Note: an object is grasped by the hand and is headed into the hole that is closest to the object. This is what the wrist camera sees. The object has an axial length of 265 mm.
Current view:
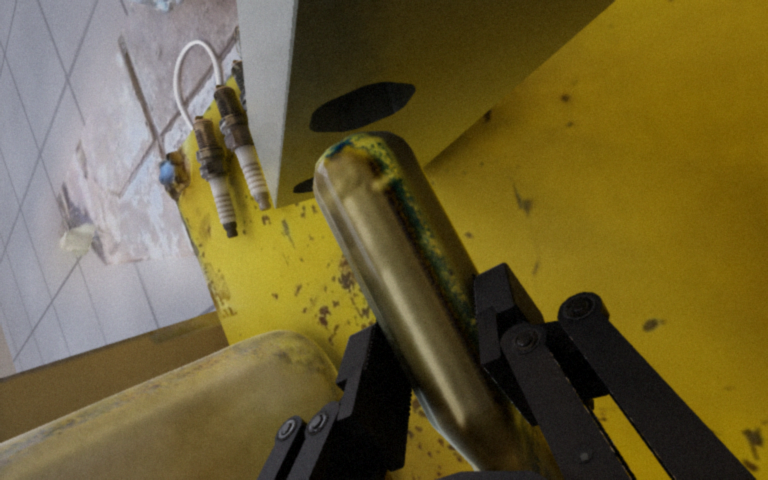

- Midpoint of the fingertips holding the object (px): (440, 314)
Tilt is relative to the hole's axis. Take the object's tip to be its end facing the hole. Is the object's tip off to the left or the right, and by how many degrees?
The left, 8.8°
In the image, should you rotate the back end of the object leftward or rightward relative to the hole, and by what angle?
Leftward, 8.8°
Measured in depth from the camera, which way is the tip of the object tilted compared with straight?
Away from the camera
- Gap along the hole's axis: 8 mm
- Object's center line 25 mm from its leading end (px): (391, 230)
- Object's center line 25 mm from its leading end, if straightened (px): (378, 236)
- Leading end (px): (347, 146)
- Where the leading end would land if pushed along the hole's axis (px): (338, 118)
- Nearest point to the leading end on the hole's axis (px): (371, 137)
